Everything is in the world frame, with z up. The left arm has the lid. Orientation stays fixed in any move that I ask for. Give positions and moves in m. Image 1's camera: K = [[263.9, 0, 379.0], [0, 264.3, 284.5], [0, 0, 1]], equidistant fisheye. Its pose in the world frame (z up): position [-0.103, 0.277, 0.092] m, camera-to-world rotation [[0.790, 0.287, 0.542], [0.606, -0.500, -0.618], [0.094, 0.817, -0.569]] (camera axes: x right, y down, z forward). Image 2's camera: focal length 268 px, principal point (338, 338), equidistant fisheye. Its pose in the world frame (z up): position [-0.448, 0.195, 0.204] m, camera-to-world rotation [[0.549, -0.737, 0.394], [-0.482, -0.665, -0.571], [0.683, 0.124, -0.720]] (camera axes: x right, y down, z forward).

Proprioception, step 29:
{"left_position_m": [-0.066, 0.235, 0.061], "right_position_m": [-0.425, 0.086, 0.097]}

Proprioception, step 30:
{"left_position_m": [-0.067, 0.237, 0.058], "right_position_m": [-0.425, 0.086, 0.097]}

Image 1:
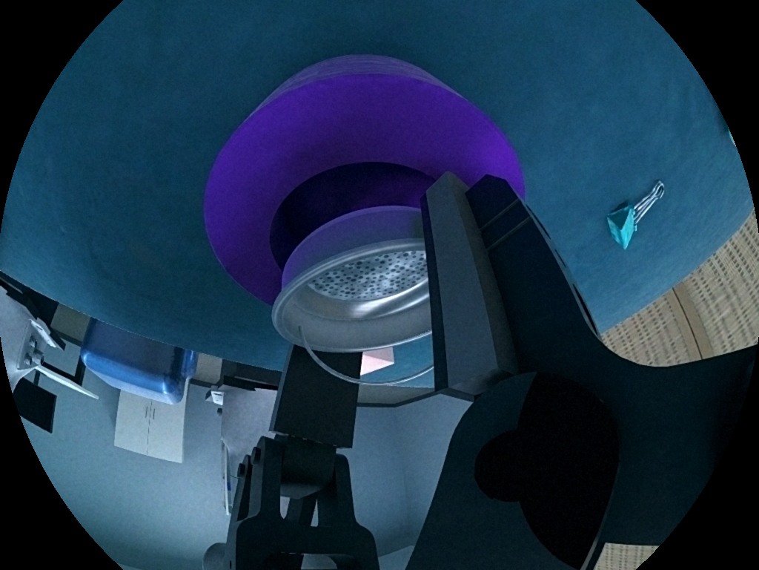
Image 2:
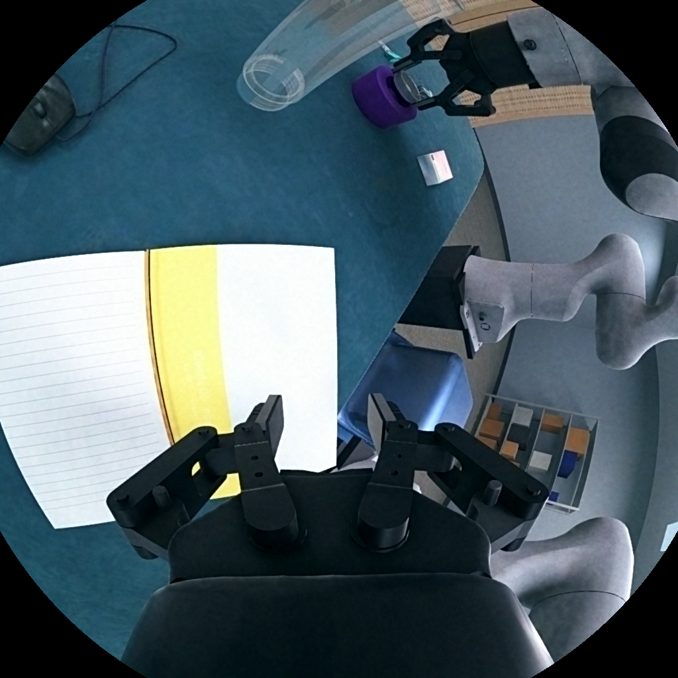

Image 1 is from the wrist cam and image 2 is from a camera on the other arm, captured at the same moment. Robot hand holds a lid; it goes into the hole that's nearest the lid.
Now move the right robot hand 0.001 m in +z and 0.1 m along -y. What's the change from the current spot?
[0.000, -0.100, 0.001]

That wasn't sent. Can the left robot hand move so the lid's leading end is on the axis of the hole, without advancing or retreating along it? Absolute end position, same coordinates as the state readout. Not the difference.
[-0.068, 0.236, 0.058]
